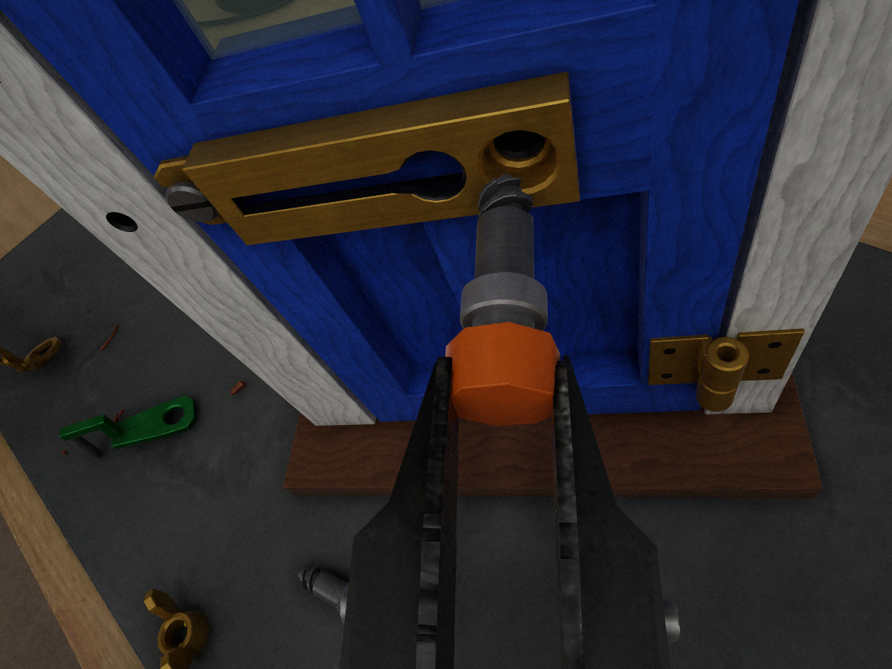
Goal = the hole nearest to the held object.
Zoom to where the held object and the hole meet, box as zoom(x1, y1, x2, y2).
zoom(340, 10, 680, 350)
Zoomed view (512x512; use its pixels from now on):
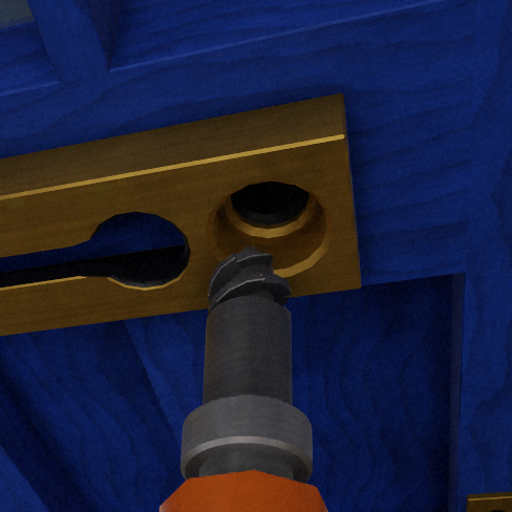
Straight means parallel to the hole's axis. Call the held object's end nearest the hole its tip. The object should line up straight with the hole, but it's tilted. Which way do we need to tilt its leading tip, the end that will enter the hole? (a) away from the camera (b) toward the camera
a
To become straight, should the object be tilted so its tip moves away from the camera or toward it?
It should be tilted so its tip moves away from the camera.
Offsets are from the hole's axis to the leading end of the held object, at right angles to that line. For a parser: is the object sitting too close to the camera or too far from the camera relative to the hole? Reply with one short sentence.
It is too close to the camera.
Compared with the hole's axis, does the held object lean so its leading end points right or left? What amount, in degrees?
0°
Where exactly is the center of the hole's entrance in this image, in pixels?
(269, 231)
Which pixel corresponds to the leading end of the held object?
(249, 249)
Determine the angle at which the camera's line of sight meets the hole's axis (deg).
42°
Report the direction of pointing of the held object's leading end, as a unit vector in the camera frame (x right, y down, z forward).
[0.06, -0.89, 0.46]
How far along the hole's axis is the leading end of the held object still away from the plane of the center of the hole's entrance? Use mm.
7 mm
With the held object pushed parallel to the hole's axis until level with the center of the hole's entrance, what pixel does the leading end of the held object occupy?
(250, 217)
